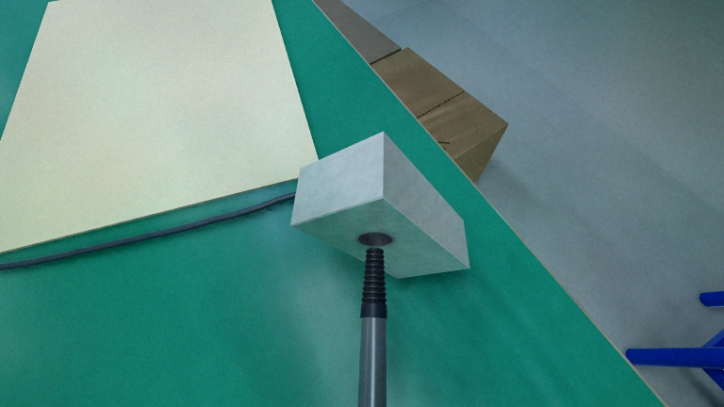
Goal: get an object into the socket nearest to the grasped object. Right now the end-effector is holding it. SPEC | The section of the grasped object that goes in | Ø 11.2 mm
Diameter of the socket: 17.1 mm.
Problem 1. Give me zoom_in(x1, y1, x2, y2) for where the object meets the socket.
zoom_in(310, 200, 450, 340)
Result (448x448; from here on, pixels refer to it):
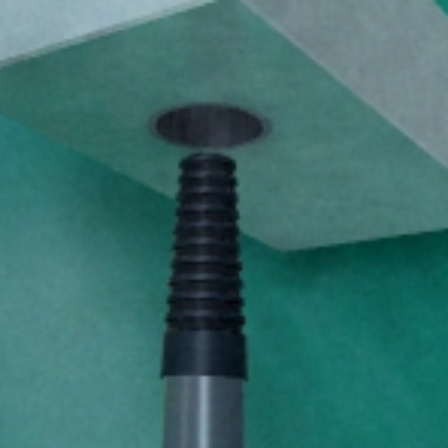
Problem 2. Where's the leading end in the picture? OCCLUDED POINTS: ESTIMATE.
(208, 157)
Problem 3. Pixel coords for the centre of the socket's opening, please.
(209, 127)
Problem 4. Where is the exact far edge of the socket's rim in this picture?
(208, 147)
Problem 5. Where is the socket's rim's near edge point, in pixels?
(209, 105)
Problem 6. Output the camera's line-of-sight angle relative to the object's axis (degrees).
73.3
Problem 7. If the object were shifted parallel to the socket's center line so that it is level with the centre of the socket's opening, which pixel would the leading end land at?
(209, 110)
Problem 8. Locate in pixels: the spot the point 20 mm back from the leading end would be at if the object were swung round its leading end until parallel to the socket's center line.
(205, 293)
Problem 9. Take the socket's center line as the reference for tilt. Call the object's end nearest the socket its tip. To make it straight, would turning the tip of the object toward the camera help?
No
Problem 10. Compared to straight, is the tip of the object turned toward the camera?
Yes
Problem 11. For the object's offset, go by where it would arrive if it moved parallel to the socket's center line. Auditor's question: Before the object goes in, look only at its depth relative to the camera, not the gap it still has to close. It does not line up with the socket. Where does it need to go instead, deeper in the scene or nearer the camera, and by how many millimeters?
Deeper in the scene, 6.8 mm
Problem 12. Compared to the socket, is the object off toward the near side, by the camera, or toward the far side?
Toward the near side, 6.8 mm.
